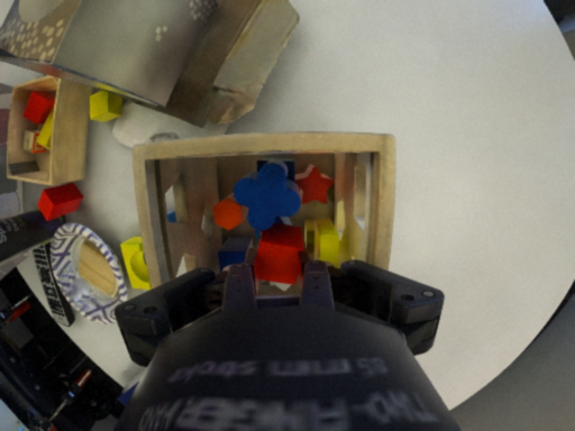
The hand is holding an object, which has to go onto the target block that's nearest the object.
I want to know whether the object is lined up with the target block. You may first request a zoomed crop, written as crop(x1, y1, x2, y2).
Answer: crop(220, 170, 340, 290)
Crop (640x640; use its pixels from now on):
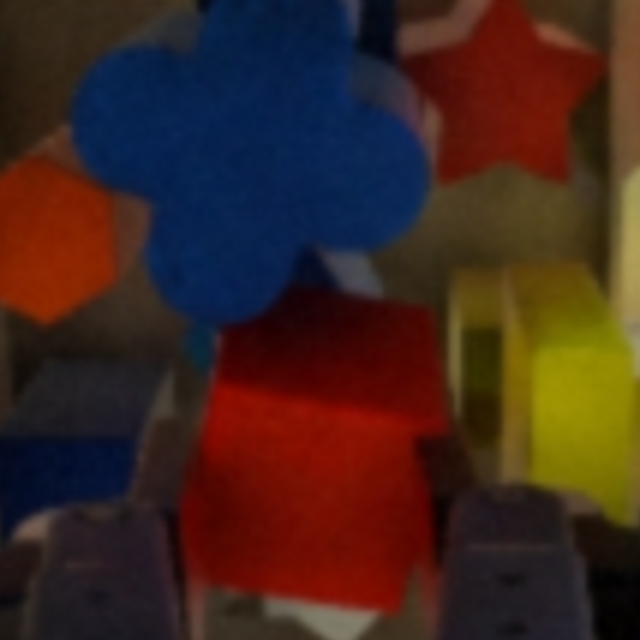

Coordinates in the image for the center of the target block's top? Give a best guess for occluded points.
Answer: (282, 349)

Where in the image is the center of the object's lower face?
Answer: (313, 382)

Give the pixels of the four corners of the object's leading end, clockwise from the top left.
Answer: (229, 269), (435, 303), (391, 487), (197, 457)

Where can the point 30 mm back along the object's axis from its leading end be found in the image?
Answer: (316, 488)

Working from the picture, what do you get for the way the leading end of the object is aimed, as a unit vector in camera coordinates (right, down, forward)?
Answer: [-0.04, -0.35, 0.94]

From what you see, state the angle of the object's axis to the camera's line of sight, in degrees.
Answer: 26 degrees

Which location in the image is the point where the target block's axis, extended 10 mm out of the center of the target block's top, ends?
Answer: (278, 369)

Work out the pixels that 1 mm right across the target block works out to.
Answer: 6.0

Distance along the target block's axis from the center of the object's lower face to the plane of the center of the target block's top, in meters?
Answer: Hard to tell from this far: probably 0.010 to 0.034 m. A closer look would help.

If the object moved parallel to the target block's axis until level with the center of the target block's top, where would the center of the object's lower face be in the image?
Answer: (322, 322)

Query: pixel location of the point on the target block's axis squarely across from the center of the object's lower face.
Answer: (268, 413)

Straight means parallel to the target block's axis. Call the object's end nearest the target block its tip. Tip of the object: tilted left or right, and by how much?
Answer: Left by 5°

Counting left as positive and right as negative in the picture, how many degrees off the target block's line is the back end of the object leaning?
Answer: -5°

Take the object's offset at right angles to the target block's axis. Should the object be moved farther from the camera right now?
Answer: Yes

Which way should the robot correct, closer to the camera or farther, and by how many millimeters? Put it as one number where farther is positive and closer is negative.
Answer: +6 mm

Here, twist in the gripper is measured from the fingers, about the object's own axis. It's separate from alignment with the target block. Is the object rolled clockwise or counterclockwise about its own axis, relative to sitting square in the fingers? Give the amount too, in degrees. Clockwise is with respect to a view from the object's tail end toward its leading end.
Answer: Clockwise, 13 degrees

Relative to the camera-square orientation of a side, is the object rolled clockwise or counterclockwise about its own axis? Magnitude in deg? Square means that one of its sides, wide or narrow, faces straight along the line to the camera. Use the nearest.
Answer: Clockwise, 12 degrees

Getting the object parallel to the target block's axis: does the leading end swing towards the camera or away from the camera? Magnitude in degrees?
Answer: Away, 6 degrees

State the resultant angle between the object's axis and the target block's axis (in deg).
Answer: 7 degrees
